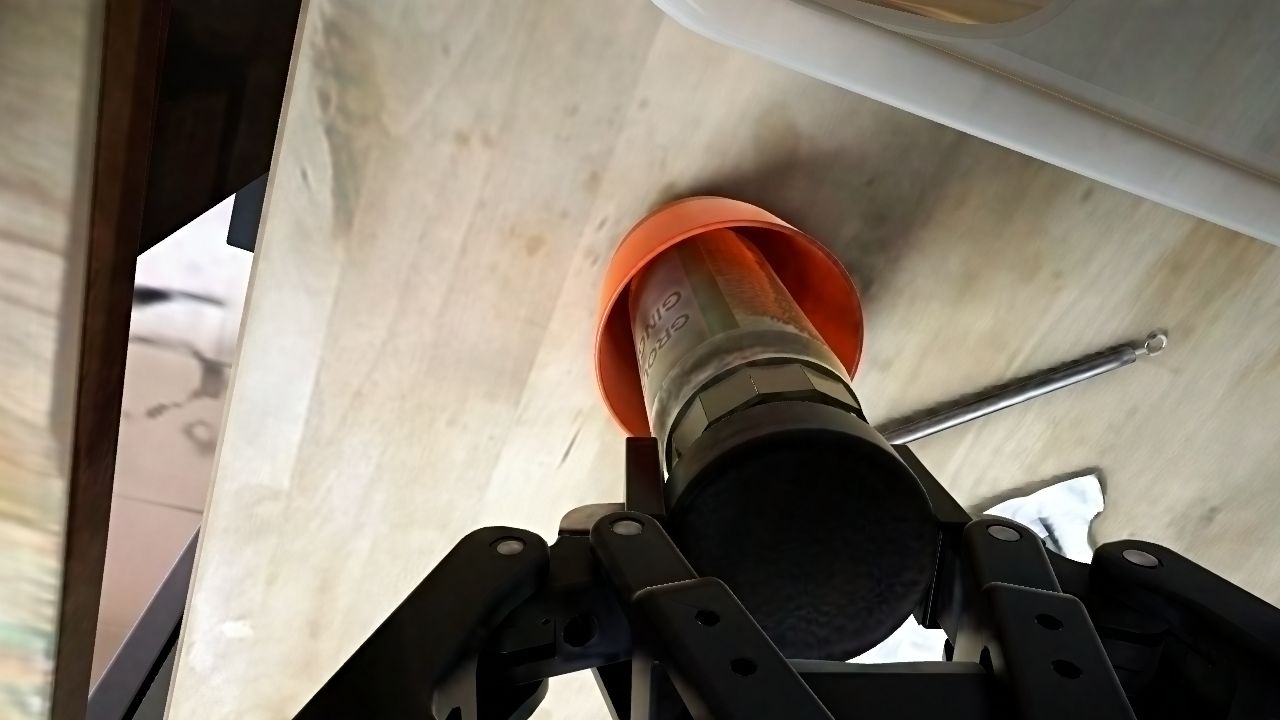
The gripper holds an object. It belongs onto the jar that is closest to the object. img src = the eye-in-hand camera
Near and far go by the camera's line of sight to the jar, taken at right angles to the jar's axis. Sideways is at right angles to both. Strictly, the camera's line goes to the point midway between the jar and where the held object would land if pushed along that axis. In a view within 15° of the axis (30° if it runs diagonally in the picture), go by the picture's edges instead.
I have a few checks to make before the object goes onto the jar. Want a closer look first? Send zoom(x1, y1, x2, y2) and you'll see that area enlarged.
zoom(590, 290, 1000, 700)
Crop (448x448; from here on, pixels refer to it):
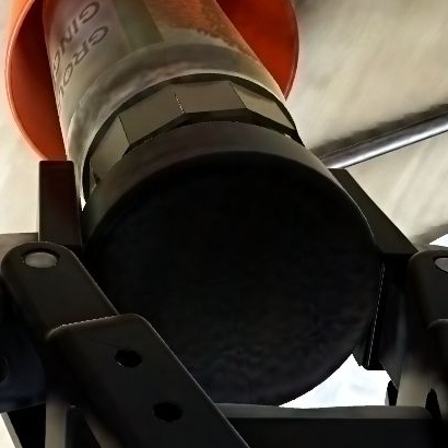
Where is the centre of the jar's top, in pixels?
(209, 207)
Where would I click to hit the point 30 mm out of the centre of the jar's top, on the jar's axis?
(262, 320)
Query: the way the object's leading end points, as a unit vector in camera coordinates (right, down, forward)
[-0.02, -0.29, 0.96]
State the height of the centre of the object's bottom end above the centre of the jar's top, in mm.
11 mm
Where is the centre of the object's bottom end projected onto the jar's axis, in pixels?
(225, 242)
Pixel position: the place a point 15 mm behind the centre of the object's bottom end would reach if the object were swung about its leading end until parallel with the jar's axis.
(237, 307)
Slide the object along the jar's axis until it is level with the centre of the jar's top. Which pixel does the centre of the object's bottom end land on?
(195, 213)
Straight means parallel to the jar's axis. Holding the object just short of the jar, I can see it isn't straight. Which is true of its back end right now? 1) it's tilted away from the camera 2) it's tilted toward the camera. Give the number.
2
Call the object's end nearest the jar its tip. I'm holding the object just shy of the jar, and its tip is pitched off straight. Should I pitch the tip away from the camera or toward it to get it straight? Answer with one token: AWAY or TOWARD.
TOWARD
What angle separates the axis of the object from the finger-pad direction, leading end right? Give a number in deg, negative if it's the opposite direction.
0
